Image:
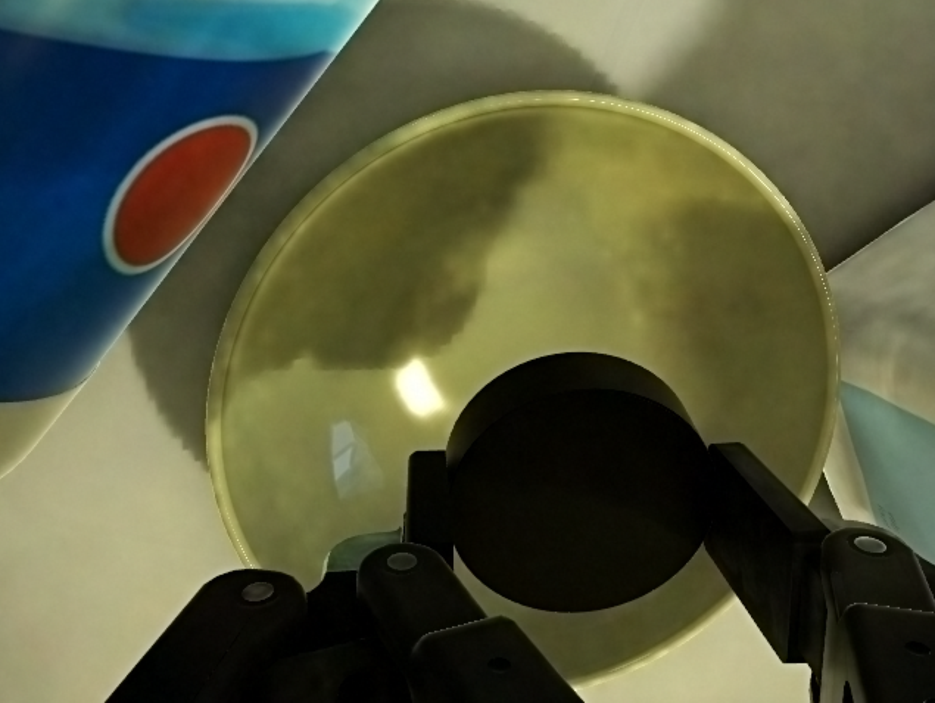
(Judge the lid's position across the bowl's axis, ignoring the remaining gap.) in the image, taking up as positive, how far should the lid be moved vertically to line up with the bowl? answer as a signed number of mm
-1.0 mm

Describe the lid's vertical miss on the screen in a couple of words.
Too far up

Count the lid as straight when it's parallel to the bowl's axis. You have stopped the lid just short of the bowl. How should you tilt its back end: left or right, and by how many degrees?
Right, 7.1°

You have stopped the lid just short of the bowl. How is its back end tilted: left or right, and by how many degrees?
Left, 7.1°

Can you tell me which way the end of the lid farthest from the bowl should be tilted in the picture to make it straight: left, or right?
Right

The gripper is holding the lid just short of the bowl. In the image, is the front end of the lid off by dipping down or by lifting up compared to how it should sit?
up
